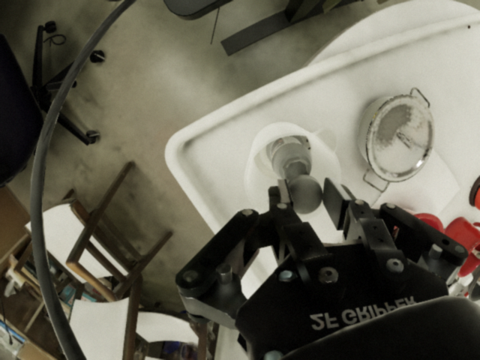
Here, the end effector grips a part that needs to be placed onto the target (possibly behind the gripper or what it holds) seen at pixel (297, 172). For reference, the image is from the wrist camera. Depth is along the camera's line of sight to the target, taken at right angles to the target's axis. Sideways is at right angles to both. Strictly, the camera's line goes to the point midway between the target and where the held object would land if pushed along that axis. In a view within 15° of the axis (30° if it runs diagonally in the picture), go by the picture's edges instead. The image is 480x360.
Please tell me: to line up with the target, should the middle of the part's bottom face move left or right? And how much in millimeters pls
2.9 mm right

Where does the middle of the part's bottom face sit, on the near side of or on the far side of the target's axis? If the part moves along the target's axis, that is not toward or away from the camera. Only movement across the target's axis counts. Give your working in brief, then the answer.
Leading end at [302, 193], target at [297, 172]
Gap along the axis ≈ 29.1 mm
Pushed straight on, it lands at [296, 178]
Its miss has a component of 4.8 px to the far side
Scale that way ≈ 1.03 px/mm
Offset = 4.8 / 1.03 = 4.7 mm
So: far side
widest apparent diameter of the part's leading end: 39 px
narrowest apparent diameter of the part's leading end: 36 px
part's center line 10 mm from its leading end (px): [305, 198]
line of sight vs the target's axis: 25 deg
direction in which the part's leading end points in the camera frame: [0.06, -0.26, 0.97]
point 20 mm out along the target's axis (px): [301, 182]
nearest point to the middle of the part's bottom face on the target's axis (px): [304, 187]
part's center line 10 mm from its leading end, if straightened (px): [305, 200]
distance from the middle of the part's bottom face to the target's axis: 5.4 mm
